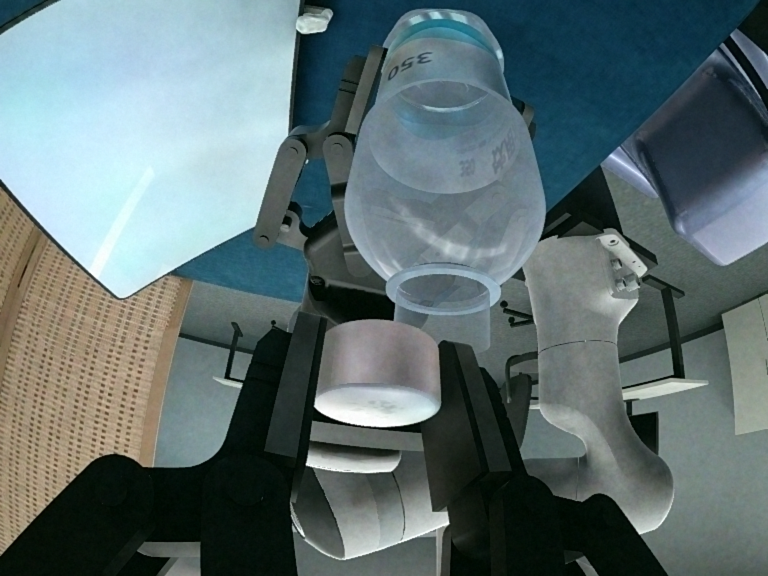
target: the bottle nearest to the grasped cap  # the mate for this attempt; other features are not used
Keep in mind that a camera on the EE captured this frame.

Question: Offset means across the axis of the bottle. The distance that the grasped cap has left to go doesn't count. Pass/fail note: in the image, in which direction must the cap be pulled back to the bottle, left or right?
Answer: Right

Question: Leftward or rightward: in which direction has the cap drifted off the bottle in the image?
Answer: Leftward

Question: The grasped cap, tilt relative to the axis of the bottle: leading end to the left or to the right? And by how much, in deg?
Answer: Left, 5°

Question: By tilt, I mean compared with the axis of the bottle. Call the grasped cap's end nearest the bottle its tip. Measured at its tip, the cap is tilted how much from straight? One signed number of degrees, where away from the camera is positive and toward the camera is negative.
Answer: +16°

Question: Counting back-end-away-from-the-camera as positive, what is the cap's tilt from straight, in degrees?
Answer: -16 degrees

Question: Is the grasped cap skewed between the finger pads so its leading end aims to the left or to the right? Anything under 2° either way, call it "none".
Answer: none

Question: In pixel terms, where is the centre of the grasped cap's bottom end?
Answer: (378, 352)

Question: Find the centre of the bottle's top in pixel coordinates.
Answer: (443, 295)

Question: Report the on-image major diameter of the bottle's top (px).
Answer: 115 px

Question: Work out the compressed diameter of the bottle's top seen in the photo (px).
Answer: 47 px

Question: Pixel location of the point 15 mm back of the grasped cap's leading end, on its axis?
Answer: (375, 409)

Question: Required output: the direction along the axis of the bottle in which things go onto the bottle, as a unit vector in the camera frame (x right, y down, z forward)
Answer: [0.10, -0.91, 0.41]

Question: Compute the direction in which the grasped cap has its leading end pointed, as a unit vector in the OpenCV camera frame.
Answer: [0.04, -0.77, 0.64]

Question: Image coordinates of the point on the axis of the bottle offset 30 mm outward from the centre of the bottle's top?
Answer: (436, 409)

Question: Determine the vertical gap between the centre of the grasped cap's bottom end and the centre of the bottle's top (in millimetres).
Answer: 17.2 mm

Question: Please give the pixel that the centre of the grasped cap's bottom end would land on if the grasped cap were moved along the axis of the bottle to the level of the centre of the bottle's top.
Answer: (385, 290)

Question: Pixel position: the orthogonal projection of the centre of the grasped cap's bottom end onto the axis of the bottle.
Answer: (439, 358)
